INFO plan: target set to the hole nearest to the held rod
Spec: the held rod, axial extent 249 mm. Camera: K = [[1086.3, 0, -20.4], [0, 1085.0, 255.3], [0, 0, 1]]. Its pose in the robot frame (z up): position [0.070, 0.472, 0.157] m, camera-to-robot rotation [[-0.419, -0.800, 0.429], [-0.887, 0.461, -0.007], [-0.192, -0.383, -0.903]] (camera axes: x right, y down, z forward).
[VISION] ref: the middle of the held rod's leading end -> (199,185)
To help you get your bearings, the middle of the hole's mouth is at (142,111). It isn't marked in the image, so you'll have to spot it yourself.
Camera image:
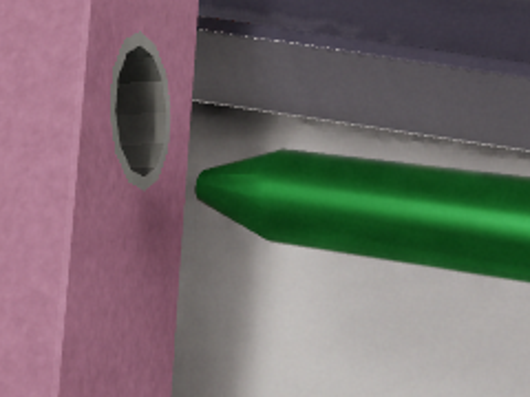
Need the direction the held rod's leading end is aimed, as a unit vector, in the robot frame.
[0.70, 0.67, -0.25]
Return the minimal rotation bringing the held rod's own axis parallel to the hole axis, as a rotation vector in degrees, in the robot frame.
[-1, 4, 8]
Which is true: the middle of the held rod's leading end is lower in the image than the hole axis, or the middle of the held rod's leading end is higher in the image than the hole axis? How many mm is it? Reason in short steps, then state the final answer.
Leading end at (199,185), hole at (142,111)
Gap along the axis ≈ 6.7 mm
Pushed straight in, it lands at (138,186)
Its miss has a component of 74.7 px down in the image
Scale that way ≈ 9.52 px/mm
Offset = 74.7 / 9.52 = 7.8 mm
Final answer: lower, 7.8 mm
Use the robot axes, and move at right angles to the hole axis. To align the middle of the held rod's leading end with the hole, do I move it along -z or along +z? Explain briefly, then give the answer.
Move down in the image ≈ -7.8 mm, along [-0.77, 0.42, -0.47]
Move farther from the camera ≈ 1.6 mm, along [0.23, -0.51, -0.83]
z: -7.8 × -0.47 + 1.6 × -0.83 = 2.3 mm
Final answer: +z
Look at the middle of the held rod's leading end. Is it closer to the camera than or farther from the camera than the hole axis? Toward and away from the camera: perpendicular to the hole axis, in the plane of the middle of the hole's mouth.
closer
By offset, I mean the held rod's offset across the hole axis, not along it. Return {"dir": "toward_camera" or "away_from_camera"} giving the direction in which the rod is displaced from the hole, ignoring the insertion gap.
{"dir": "toward_camera"}
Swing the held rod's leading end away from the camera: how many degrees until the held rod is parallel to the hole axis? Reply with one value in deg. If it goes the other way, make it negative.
-2
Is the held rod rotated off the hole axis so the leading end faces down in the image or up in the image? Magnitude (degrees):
up, 9°
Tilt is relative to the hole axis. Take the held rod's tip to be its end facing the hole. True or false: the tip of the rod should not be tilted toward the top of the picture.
True
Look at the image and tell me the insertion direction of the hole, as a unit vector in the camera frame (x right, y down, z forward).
[-0.86, -0.01, 0.52]
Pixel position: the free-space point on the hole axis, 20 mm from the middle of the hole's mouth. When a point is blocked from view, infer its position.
(336,100)
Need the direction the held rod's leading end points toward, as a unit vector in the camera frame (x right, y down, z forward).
[-0.84, -0.16, 0.52]
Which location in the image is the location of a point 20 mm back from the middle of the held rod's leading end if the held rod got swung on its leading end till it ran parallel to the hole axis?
(407,180)
